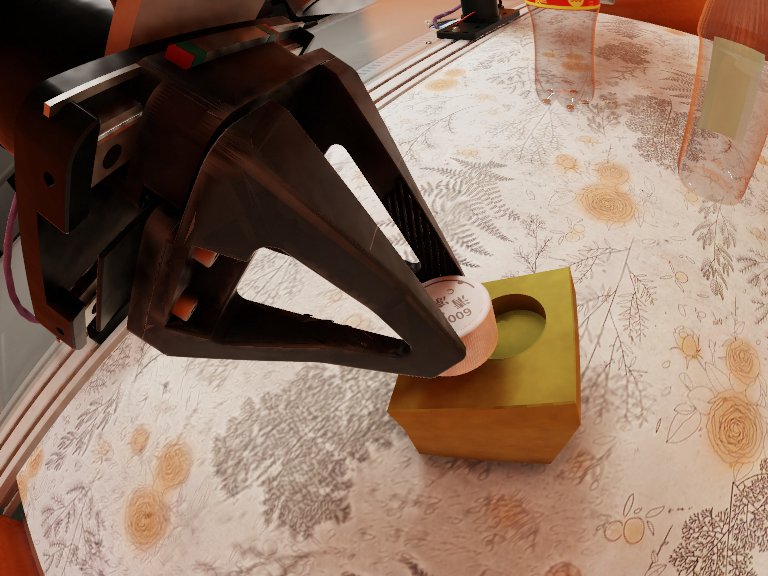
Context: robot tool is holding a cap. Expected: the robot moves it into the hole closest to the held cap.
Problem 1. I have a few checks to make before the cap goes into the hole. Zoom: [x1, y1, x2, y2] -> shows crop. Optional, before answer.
[300, 250, 600, 550]
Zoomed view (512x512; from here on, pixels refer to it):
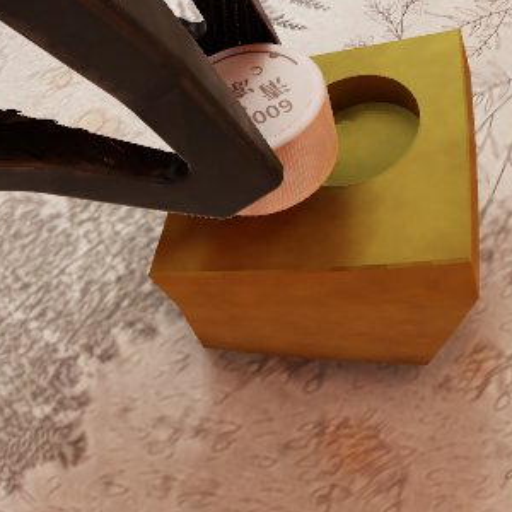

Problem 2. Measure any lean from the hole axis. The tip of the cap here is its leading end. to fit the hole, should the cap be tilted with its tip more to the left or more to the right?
right

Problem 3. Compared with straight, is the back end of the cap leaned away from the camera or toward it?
Toward the camera

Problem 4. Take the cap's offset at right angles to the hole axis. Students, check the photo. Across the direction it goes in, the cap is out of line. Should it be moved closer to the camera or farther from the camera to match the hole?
Farther
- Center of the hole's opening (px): (350, 127)
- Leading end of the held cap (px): (260, 152)
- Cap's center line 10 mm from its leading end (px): (249, 115)
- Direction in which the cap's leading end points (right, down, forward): [0.30, 0.75, 0.59]
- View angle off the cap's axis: 43°
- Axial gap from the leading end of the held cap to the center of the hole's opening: 13.9 mm
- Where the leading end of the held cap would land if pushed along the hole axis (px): (285, 195)
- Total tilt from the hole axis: 11°
